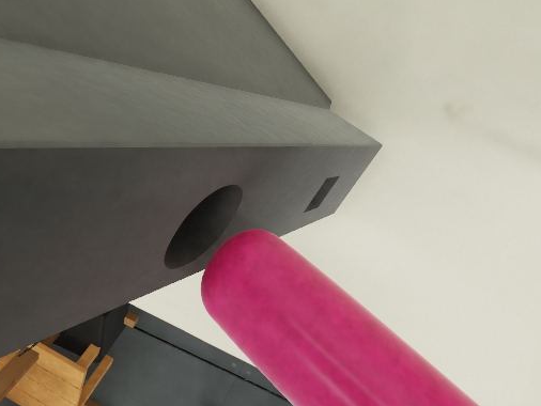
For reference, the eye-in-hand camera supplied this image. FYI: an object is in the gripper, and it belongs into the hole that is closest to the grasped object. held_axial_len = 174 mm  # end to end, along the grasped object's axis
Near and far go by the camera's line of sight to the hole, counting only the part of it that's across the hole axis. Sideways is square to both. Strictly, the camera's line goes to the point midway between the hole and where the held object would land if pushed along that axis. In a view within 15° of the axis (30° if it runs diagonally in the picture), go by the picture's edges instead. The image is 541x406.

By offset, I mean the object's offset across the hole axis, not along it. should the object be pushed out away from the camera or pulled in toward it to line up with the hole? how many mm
pulled in toward the camera, 5.3 mm
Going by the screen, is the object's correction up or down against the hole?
The correction is up on the screen.
